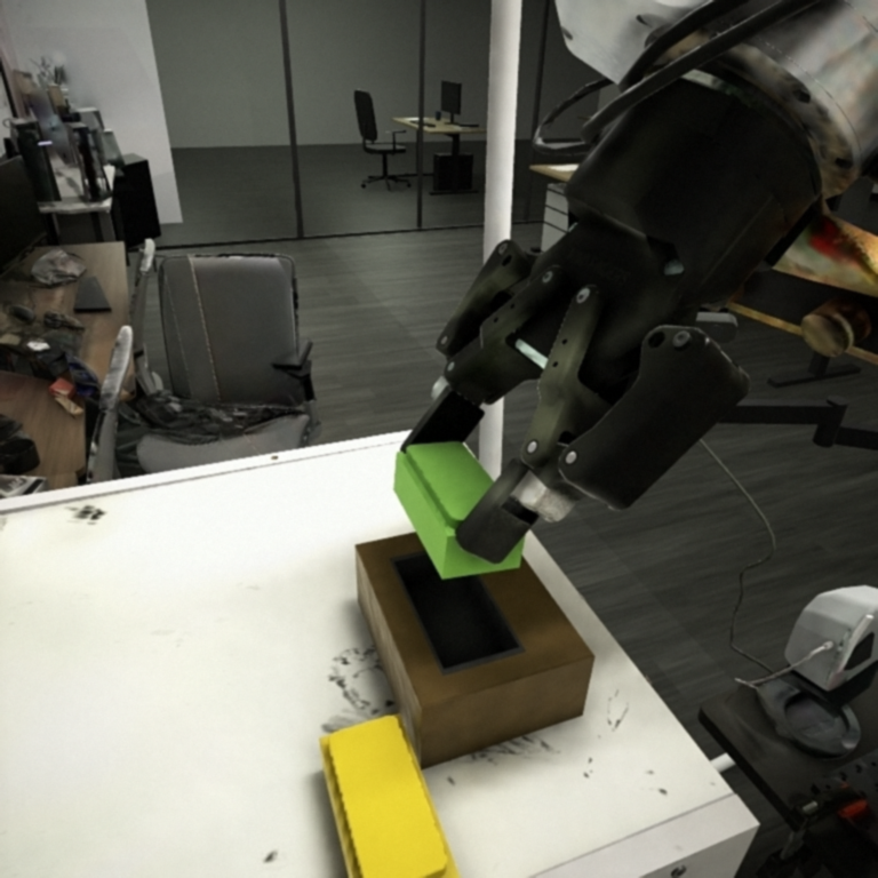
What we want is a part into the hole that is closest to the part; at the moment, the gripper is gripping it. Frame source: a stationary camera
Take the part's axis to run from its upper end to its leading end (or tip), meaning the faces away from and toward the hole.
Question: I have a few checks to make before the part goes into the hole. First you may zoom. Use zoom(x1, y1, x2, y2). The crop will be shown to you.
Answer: zoom(290, 460, 590, 760)
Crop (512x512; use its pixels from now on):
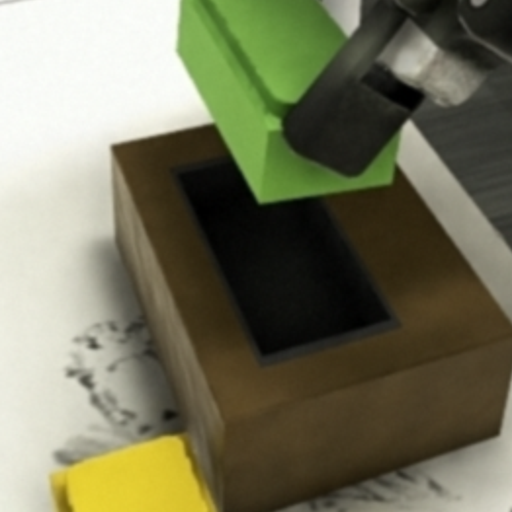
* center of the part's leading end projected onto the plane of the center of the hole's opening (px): (270,217)

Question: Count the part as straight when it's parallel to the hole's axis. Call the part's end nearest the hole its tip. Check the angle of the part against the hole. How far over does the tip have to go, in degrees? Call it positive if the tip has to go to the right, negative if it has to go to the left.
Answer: +4°

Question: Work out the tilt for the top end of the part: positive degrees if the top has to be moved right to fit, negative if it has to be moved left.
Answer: -4°
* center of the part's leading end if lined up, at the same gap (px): (281,134)
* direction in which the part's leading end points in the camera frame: [-0.10, 0.89, 0.45]
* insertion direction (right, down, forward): [-0.03, 0.86, 0.51]

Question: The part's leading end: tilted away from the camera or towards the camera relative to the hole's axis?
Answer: towards

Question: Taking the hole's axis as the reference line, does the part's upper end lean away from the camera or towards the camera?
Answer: away

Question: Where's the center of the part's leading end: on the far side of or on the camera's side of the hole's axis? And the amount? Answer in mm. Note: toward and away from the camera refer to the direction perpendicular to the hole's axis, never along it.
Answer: far side, 8 mm

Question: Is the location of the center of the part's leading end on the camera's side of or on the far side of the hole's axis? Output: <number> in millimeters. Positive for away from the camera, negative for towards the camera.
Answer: +8
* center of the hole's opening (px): (276,241)
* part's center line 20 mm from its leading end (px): (284,42)
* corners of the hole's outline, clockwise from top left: (176,174), (288,148), (391,319), (261,356)
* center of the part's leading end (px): (275,112)
